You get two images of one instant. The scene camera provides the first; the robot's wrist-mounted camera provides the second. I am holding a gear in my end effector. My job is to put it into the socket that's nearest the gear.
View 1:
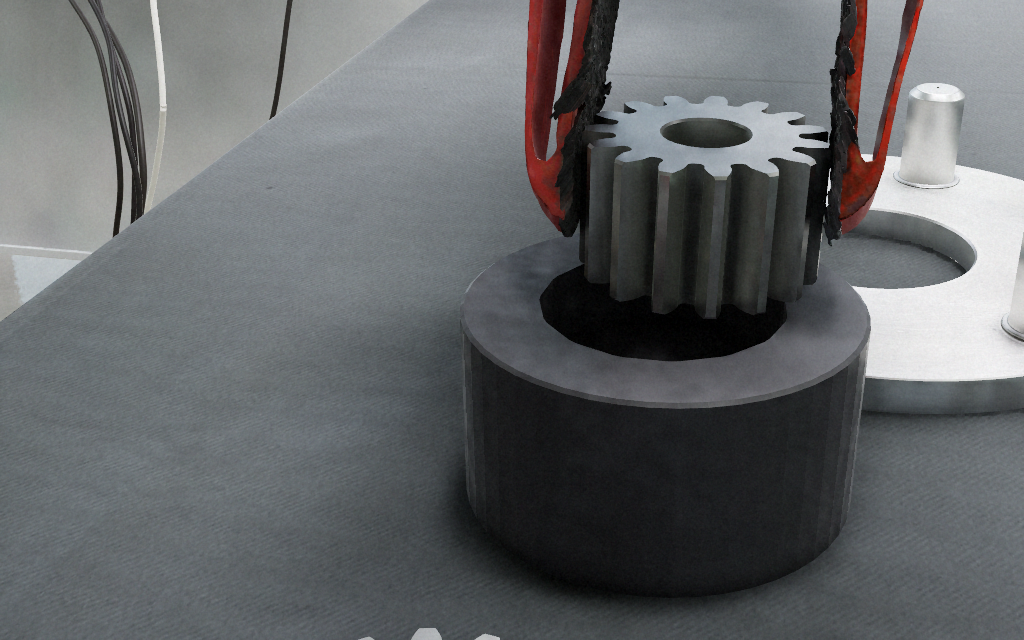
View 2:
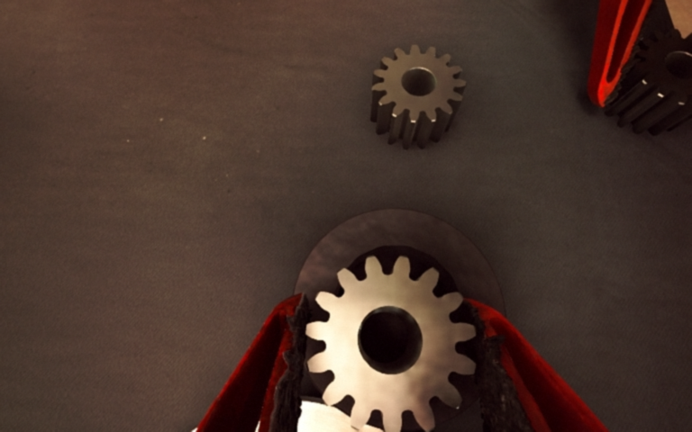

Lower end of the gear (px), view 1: (696, 265)
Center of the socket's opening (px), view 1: (662, 302)
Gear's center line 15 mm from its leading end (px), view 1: (702, 187)
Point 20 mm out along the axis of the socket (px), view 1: (666, 196)
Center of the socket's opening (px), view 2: (397, 308)
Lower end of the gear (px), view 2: (383, 336)
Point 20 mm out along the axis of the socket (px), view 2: (405, 305)
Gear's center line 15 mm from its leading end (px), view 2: (387, 338)
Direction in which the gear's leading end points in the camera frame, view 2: [0.05, 0.32, 0.95]
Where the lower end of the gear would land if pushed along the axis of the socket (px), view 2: (382, 336)
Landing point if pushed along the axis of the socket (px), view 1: (695, 284)

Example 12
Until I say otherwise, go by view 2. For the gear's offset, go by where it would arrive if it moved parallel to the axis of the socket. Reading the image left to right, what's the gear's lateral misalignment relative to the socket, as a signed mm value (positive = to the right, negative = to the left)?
-5 mm

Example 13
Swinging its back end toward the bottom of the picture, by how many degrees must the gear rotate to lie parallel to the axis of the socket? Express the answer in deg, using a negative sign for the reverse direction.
+0.6

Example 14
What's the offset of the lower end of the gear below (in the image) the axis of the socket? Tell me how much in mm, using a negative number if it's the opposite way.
+9

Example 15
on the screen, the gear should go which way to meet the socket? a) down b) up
b

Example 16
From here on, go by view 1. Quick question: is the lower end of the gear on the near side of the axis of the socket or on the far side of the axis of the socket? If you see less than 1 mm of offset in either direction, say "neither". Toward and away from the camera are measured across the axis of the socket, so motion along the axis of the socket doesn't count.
Far side

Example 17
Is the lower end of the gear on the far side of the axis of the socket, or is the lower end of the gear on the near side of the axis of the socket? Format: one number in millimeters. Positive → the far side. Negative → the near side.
+8

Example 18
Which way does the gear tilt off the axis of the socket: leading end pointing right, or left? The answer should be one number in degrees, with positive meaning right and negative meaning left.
-0.9

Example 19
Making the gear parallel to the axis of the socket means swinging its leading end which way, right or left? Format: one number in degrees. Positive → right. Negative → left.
+0.9
